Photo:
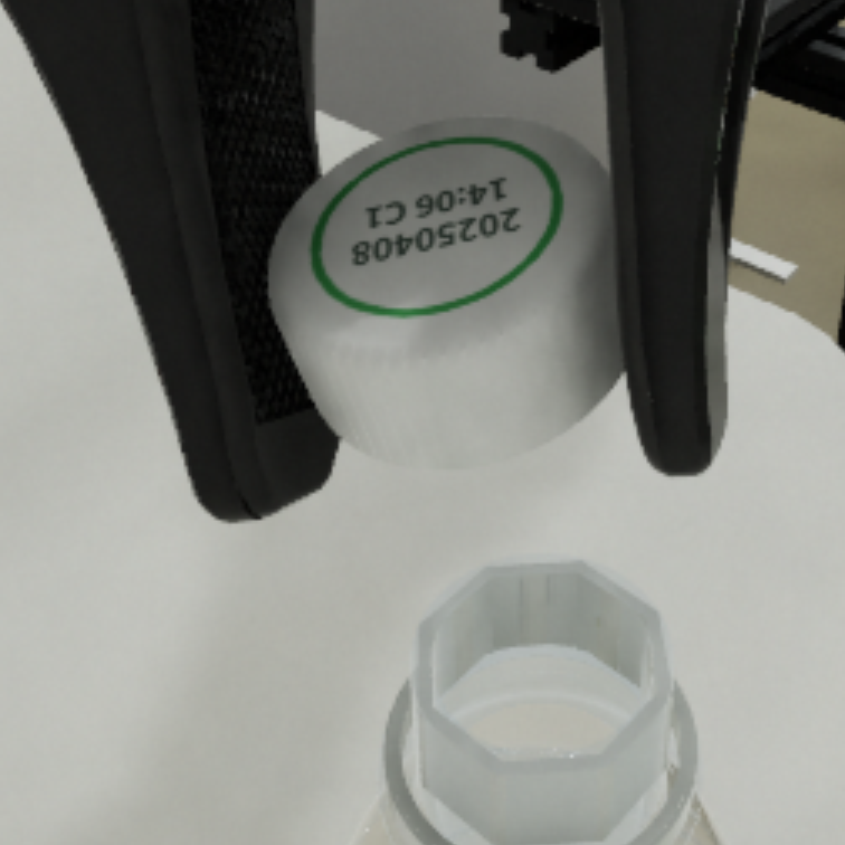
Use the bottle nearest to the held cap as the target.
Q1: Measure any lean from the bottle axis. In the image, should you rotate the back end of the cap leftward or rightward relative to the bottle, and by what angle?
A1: Rightward, 13°

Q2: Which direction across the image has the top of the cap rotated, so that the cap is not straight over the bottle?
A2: Left

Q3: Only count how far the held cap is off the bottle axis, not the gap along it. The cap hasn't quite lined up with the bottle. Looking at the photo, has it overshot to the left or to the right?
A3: It has overshot to the left.

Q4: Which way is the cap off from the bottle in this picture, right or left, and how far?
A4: Left, 6 mm

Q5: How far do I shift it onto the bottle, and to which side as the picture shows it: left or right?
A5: 6 mm to the right

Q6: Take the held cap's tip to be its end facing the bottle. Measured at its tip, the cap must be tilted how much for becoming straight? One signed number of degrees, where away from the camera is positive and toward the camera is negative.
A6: -7°

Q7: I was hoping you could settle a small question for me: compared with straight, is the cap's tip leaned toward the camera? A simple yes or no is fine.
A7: No

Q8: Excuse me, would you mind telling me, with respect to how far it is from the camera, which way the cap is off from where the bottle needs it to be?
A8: Too far from the camera

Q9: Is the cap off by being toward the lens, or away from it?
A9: Away from the lens, 12 mm.
